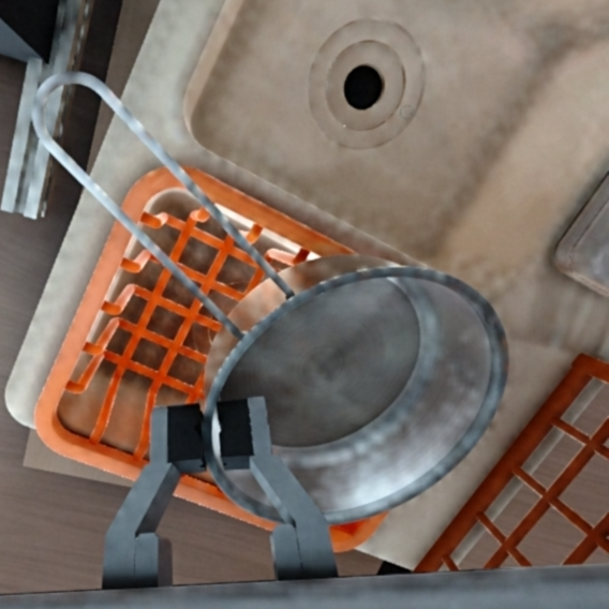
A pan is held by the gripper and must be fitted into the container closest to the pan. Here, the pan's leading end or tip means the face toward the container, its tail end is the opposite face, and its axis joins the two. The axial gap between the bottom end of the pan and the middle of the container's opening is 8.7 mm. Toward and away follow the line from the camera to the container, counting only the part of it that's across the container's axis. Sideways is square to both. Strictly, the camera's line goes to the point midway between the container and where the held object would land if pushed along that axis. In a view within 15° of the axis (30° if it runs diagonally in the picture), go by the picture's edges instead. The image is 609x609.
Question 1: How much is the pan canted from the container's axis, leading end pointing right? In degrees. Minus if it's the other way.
0
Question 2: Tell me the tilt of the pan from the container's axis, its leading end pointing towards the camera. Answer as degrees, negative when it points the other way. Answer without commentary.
10
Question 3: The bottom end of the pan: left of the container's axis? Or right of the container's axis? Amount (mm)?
right, 21 mm
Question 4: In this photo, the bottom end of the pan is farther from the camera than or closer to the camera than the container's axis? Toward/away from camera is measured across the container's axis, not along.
closer
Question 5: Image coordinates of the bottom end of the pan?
(320, 365)
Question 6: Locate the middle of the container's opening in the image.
(269, 389)
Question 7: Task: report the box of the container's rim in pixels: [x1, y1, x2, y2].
[42, 172, 496, 547]
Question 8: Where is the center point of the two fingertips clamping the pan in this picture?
(209, 403)
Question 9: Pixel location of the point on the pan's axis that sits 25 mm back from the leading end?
(353, 409)
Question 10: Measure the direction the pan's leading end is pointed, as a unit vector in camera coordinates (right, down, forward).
[-0.15, -0.42, 0.90]
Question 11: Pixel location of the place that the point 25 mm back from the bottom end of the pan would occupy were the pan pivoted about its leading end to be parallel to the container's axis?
(347, 399)
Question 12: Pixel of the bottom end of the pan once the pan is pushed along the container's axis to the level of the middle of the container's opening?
(312, 356)
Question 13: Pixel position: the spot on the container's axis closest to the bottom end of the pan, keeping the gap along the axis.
(274, 400)
